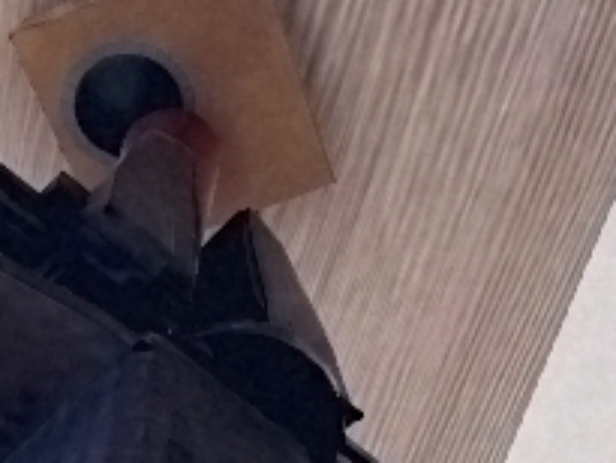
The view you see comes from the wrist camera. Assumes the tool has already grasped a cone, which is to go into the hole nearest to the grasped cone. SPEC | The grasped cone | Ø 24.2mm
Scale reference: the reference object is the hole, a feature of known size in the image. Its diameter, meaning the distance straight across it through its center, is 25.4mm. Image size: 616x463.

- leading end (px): (171, 156)
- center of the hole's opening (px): (128, 106)
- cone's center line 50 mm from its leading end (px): (176, 243)
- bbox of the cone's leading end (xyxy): [120, 107, 221, 202]
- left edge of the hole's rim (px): (73, 102)
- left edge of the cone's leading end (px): (120, 152)
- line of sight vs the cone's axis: 19 degrees
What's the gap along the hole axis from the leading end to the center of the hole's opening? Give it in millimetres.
Can't tell exactly at this size: probably 0 to 7 mm. A closer look would help.
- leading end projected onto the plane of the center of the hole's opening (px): (171, 155)
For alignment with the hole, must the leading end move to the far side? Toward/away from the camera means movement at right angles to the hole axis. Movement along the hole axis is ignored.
no
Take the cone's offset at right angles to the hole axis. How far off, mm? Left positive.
-11.0 mm
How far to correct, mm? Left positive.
11.0 mm
